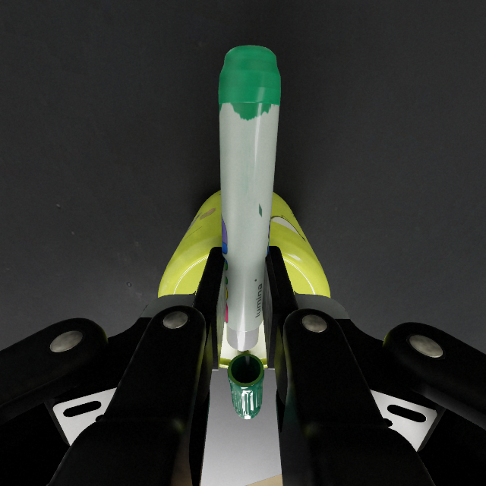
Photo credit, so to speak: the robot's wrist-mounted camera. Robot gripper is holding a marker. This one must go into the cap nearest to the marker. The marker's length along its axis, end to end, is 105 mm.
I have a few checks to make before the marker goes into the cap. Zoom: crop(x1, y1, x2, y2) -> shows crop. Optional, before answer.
crop(90, 200, 340, 450)
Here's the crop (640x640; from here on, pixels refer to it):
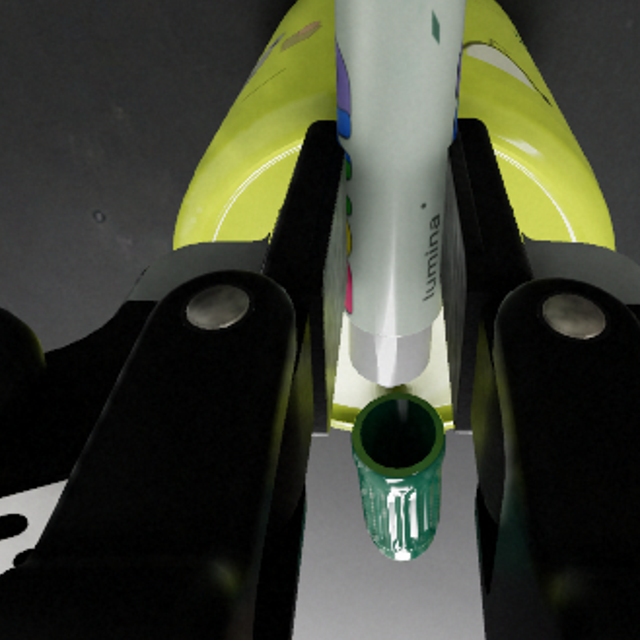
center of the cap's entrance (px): (398, 431)
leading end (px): (388, 383)
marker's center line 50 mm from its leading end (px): (395, 123)
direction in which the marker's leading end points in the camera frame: [-0.02, 0.90, 0.43]
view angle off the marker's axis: 40.0 degrees
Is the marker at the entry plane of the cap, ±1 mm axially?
no
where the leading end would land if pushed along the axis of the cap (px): (393, 463)
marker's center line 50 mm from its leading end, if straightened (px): (373, 124)
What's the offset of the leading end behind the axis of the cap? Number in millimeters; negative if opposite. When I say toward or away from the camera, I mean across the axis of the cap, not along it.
-6.3
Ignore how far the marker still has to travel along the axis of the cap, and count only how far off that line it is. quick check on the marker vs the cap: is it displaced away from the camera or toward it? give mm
toward the camera, 6.3 mm
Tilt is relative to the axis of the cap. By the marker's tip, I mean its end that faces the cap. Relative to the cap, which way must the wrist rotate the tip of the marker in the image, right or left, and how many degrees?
Right, 3.5 degrees
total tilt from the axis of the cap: 3.5 degrees
